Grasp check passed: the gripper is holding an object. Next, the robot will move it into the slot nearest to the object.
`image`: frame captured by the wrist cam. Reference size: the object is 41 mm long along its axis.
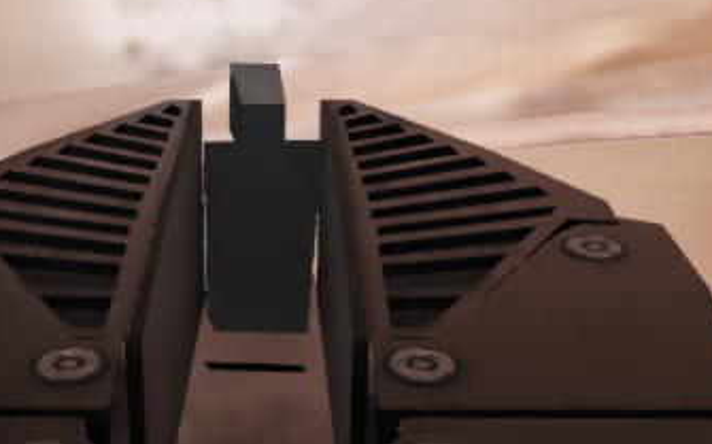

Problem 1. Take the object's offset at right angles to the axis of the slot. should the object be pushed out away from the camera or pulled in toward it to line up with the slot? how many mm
pushed out away from the camera, 5.6 mm

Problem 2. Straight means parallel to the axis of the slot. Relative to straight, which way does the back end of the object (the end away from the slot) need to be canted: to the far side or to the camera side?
Far side

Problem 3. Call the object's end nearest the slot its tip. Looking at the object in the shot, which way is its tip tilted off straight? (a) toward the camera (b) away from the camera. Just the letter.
b
